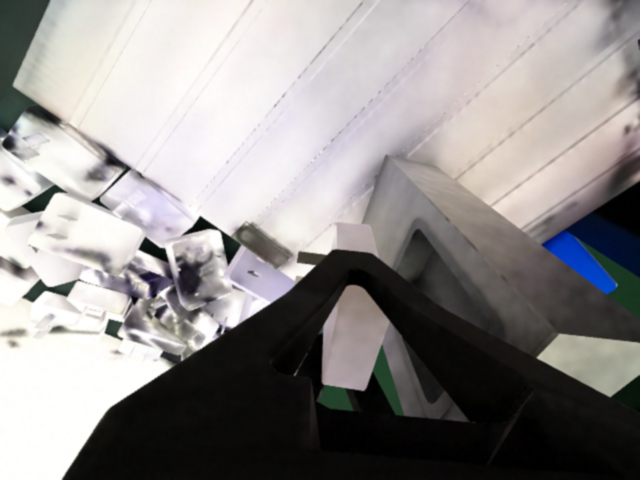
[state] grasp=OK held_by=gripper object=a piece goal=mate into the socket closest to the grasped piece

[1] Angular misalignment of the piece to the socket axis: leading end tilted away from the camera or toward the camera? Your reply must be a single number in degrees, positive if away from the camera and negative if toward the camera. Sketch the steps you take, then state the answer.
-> If it were straight, the piece would be seen about 69° from end-on
It's seen about 78° from end-on
Its rear end leans 78 - 69 = 9° away from the camera, so its leading end points toward the camera
Answer: -9
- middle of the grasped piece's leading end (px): [367, 297]
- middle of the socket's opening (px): [422, 306]
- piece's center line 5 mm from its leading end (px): [354, 296]
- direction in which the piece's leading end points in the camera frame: [0.99, 0.13, 0.03]
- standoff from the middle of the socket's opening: 23.0 mm
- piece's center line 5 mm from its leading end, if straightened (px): [355, 296]
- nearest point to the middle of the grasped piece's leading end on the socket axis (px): [367, 299]
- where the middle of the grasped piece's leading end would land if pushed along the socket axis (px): [422, 304]
